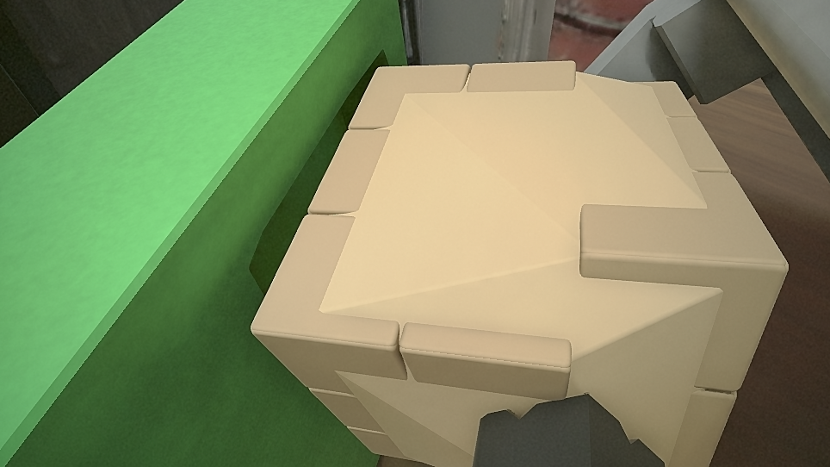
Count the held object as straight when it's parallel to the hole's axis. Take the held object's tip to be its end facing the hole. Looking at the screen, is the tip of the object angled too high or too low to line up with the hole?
Too low

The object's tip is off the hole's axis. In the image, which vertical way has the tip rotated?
Down

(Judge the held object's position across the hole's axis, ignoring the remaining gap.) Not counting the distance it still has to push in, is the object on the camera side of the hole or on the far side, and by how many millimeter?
On the camera side, 10.3 mm.

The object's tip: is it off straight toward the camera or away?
Away, by 2°.

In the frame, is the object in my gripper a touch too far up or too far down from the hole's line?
down

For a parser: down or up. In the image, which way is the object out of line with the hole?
down
